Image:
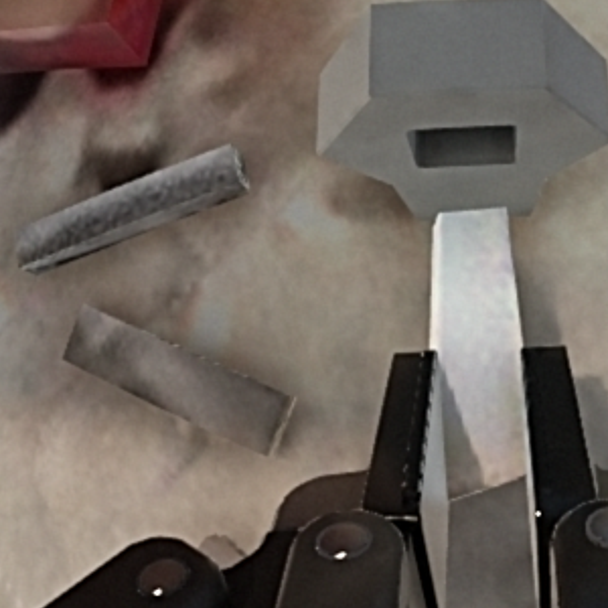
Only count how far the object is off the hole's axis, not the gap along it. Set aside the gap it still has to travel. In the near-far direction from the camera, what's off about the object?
It's too far from the camera.
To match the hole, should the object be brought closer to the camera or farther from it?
Closer
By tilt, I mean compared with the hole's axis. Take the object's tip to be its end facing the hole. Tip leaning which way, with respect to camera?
Toward the camera.
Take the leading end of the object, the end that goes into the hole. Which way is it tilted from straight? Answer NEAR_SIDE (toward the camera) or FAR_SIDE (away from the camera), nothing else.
NEAR_SIDE
